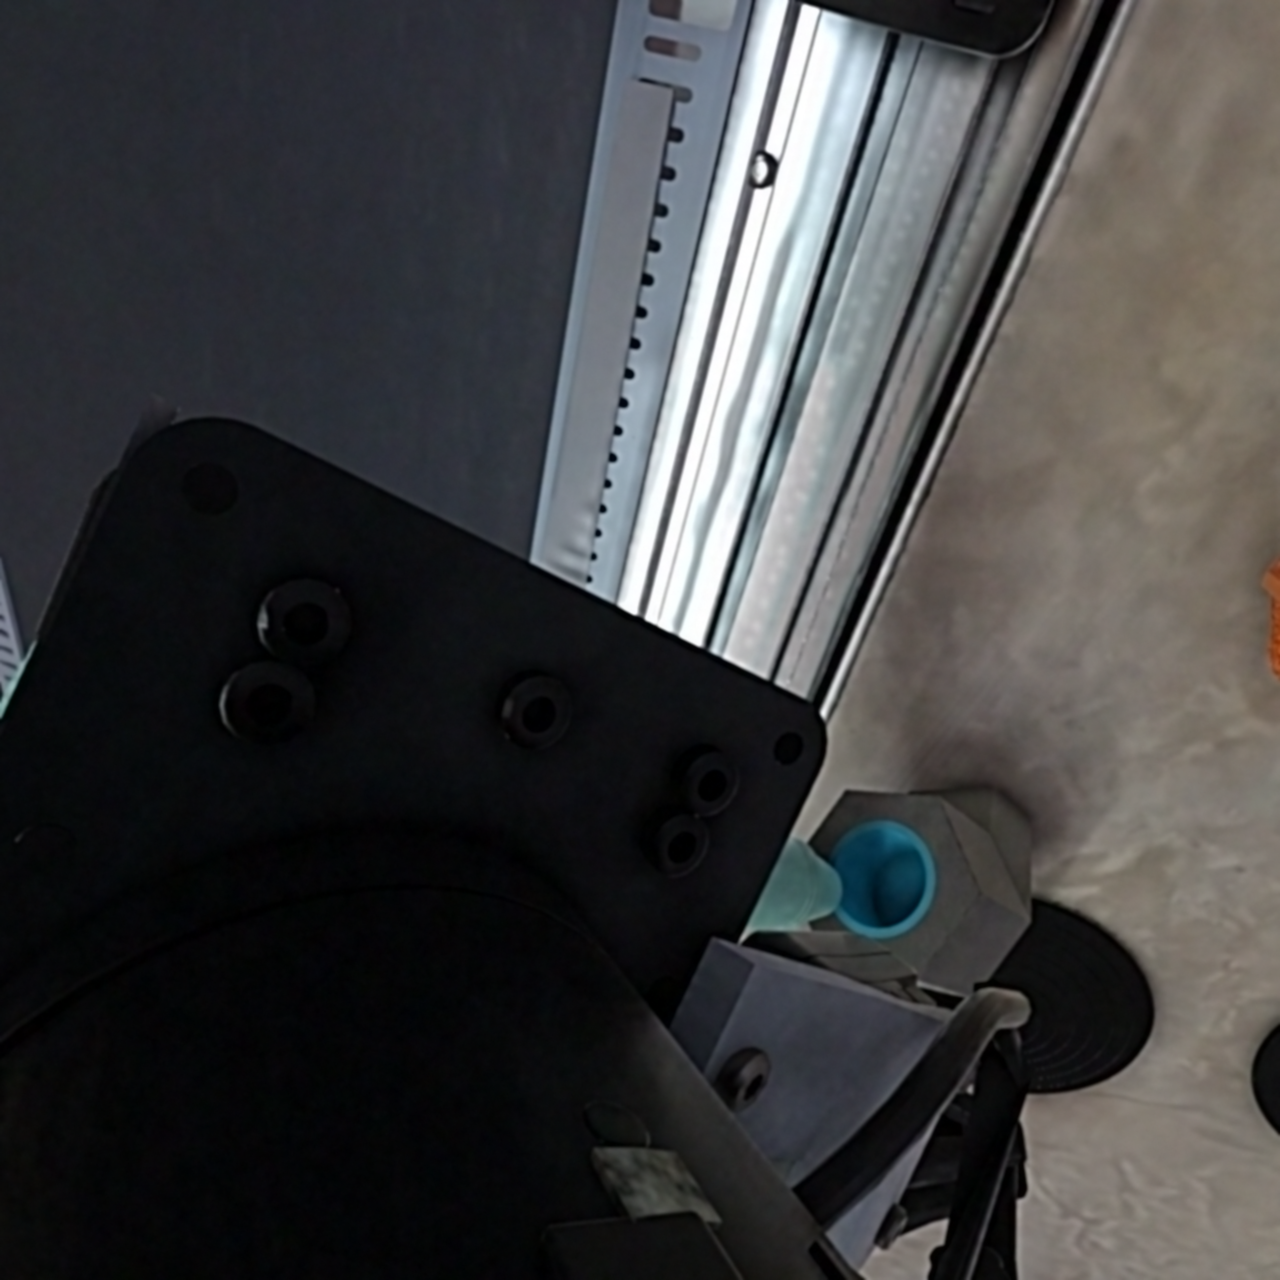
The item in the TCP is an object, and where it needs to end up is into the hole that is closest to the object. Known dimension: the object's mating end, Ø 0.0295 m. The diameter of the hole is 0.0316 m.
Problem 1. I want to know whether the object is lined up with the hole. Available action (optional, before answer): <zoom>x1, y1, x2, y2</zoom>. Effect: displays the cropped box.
<zoom>650, 780, 1000, 1130</zoom>
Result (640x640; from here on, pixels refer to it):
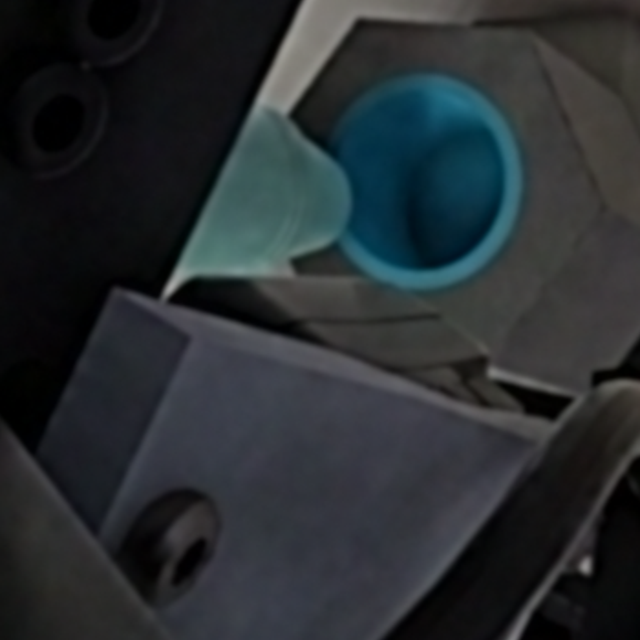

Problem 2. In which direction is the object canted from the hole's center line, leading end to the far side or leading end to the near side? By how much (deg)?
far side, 2°

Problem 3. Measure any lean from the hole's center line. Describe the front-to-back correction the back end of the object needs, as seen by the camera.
Leaning away from the camera

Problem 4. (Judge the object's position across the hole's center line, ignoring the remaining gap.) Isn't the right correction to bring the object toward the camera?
Yes

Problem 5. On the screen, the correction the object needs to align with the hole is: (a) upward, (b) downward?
(a) upward

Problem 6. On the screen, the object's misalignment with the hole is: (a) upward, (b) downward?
(b) downward

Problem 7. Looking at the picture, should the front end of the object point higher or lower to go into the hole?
lower

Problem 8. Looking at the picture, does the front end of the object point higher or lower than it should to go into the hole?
higher
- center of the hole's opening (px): (417, 178)
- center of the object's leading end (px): (311, 200)
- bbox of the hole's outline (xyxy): [335, 89, 504, 270]
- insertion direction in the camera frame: [0.61, 0.40, 0.69]
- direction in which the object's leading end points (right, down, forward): [0.62, 0.30, 0.73]
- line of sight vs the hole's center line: 26°
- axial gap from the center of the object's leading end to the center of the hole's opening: 1.1 mm
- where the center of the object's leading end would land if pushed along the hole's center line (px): (313, 201)
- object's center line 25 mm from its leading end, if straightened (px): (243, 171)
